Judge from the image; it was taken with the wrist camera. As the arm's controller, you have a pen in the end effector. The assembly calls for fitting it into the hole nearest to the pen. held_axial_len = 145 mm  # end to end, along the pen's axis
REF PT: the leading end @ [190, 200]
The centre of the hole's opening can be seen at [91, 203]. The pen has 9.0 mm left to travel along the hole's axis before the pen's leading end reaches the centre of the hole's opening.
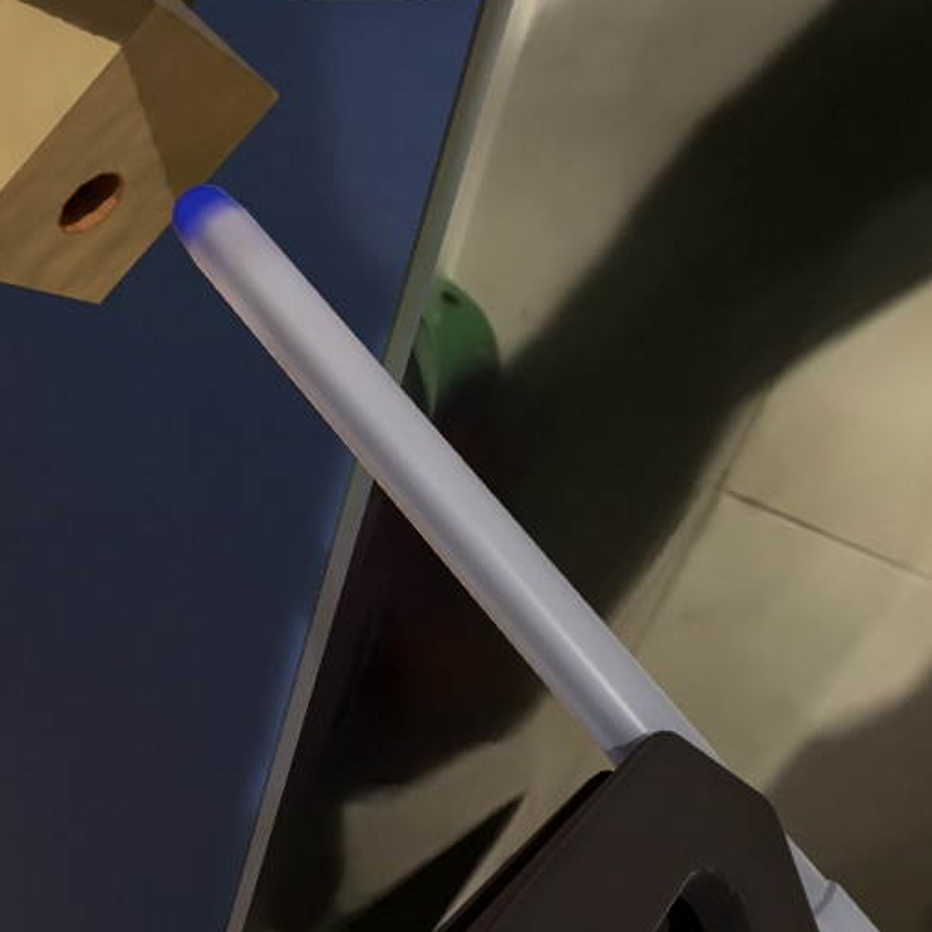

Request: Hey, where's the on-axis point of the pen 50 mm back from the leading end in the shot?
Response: [454, 512]
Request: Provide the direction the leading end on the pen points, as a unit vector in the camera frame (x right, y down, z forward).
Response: [-0.63, -0.73, 0.27]
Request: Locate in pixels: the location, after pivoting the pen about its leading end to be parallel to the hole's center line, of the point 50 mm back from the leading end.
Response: [477, 490]
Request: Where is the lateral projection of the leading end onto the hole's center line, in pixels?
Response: [137, 250]
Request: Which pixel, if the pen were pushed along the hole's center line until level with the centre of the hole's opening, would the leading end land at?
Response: [144, 154]
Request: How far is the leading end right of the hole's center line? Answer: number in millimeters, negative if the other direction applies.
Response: 9
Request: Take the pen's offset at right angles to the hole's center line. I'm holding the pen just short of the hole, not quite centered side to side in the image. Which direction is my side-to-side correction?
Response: Leftward.
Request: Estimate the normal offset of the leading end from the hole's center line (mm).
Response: 9 mm
